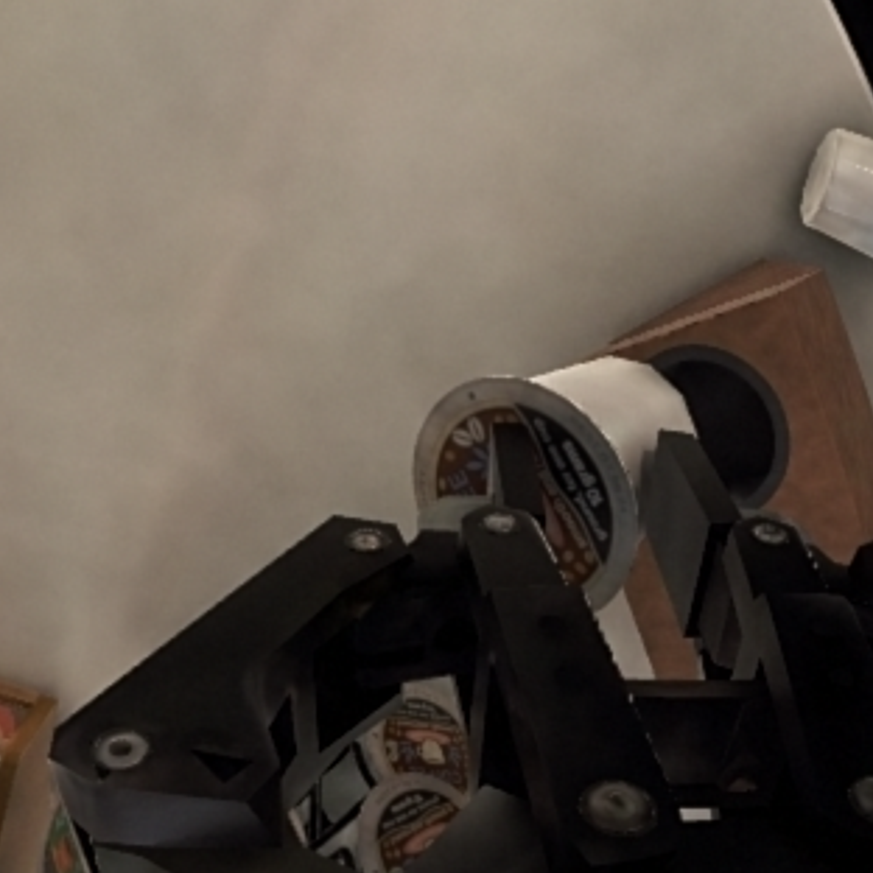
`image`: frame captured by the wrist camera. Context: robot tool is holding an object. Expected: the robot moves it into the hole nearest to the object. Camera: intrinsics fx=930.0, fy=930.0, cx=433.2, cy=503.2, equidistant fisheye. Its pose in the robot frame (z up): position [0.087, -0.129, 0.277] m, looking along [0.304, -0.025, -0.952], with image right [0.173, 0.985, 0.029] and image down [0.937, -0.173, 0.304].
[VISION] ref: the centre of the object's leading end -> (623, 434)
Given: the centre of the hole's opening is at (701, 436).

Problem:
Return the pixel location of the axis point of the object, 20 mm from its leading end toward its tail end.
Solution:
(581, 462)
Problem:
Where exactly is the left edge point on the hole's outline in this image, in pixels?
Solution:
(631, 419)
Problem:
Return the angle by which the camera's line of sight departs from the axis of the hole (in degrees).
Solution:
27°
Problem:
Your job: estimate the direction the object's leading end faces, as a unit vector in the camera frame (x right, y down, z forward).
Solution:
[0.60, -0.35, 0.72]
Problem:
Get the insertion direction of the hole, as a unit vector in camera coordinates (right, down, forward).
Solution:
[0.59, -0.35, 0.73]
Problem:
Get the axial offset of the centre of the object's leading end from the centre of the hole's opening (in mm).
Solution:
61.8 mm
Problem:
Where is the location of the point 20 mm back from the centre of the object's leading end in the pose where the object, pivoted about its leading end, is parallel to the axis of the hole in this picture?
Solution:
(582, 462)
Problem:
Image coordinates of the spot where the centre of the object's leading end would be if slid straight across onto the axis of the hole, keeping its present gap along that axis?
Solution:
(607, 510)
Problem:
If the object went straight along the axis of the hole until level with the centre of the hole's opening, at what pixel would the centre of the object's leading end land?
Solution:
(716, 372)
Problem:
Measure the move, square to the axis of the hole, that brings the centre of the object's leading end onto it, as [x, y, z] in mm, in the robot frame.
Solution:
[18.9, -5.2, -4.1]
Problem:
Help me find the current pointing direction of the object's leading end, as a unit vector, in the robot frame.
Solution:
[-0.01, 0.64, -0.77]
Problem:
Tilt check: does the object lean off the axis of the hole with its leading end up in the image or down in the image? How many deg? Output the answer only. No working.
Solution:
Up, 1°
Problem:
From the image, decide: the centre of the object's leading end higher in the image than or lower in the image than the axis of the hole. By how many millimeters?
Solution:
Higher, 19.8 mm
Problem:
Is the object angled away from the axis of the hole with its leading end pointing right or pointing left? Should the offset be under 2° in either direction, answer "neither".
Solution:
neither
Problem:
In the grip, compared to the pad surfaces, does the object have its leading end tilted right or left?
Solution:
Right
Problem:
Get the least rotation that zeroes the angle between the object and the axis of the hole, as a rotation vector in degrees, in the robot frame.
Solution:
[-1, 0, 0]
